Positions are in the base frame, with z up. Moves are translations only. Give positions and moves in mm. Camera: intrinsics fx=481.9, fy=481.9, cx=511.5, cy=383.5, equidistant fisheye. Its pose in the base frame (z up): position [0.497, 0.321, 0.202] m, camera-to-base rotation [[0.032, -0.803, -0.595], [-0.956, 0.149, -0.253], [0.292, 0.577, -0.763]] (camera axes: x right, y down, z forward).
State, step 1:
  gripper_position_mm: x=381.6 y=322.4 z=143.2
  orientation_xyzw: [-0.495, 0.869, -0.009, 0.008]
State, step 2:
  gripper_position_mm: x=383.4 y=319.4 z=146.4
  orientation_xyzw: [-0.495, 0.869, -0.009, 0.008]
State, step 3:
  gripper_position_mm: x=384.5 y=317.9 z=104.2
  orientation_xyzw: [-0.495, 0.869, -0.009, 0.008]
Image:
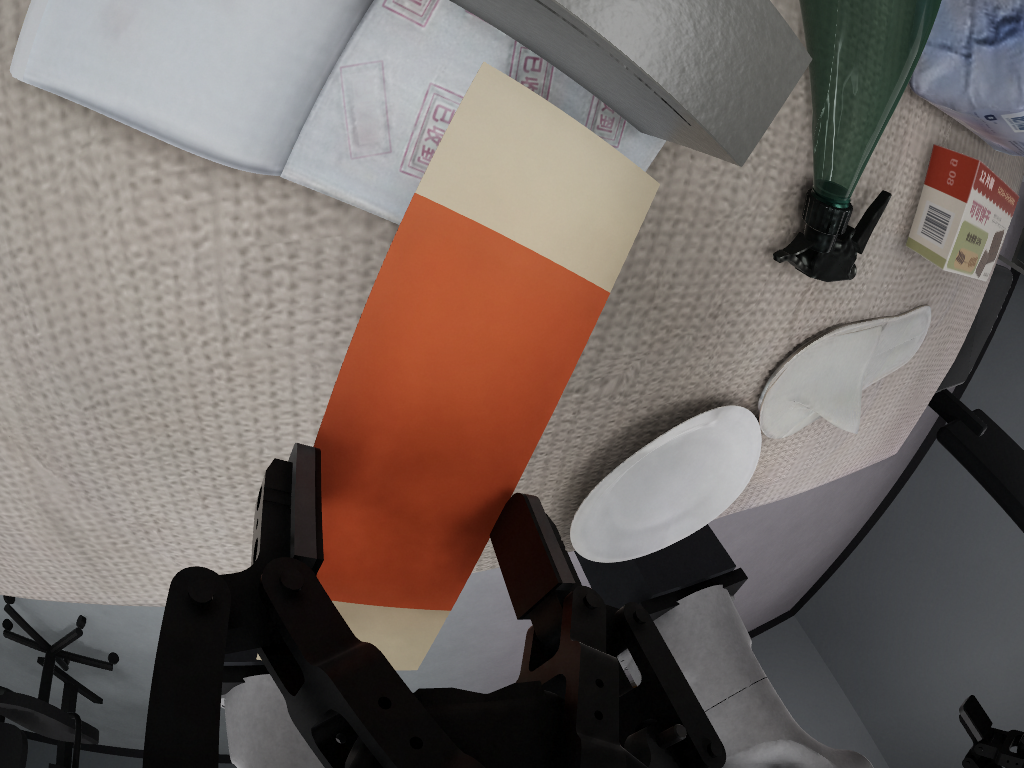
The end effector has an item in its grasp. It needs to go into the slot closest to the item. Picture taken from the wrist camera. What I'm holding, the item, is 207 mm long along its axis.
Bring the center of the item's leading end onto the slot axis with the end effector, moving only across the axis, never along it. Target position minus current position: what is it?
x=-0.7 y=-1.2 z=-6.9

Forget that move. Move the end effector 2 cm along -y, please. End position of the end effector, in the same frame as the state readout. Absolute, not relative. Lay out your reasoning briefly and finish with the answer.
Now at x=384.5 y=317.9 z=104.2
Move by x=0.0 y=-20.0 z=0.0
x: 384.5 + 0.0 = 384.5
y: 317.9 - 20.0 = 297.9
z: 104.2 + 0.0 = 104.2
Final answer: x=384.5 y=297.9 z=104.2
